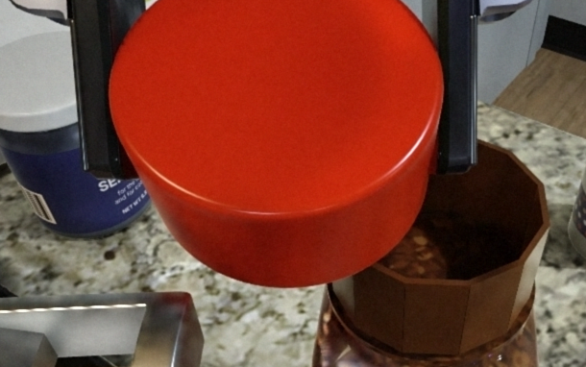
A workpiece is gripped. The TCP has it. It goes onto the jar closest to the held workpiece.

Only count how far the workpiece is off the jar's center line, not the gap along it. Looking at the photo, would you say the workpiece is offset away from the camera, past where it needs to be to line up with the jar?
No
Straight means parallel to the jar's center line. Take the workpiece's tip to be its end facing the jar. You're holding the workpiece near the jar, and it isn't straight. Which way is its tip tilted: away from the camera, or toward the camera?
away
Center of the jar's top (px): x=436, y=200
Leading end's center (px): x=290, y=168
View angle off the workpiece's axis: 33.1 deg
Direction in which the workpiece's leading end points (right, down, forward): [-0.01, 0.40, 0.92]
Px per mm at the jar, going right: 4.5
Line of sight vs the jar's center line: 46.4 deg
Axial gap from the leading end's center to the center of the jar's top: 13.1 mm
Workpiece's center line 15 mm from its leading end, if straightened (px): x=282, y=106
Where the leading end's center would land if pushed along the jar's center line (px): x=297, y=214
